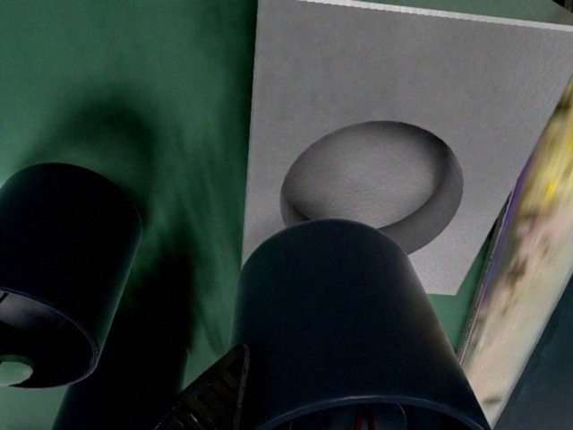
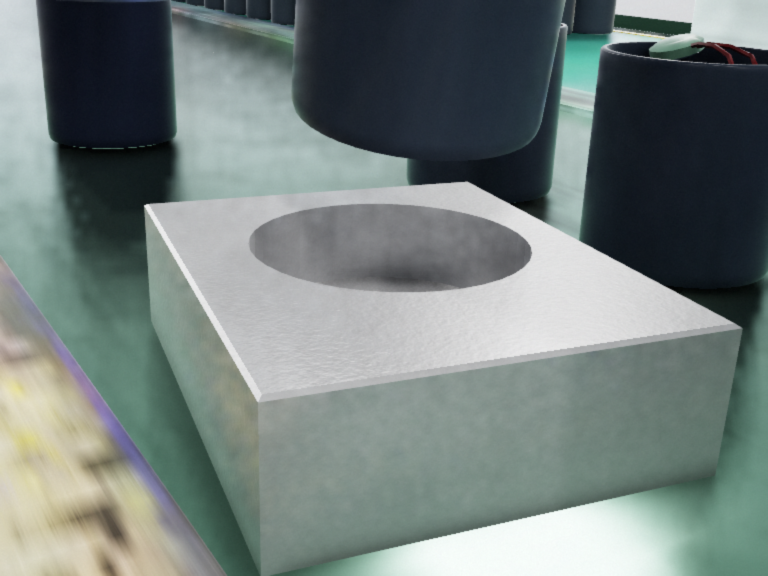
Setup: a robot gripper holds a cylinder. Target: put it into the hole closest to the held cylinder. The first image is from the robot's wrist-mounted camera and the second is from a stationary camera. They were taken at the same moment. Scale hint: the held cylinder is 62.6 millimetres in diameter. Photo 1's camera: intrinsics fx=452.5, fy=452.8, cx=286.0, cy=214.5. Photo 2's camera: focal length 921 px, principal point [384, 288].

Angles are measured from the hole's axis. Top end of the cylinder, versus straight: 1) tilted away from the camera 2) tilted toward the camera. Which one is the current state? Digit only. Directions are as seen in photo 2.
2

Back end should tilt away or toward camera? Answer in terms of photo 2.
away

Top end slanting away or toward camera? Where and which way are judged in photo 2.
toward

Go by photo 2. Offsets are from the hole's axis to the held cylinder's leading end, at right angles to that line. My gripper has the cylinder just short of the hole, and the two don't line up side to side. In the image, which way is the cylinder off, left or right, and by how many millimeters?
Right, 5 mm

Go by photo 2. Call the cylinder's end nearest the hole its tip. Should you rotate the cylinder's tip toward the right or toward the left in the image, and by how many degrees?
Toward the right, 4°

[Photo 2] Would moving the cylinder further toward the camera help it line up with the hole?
Yes
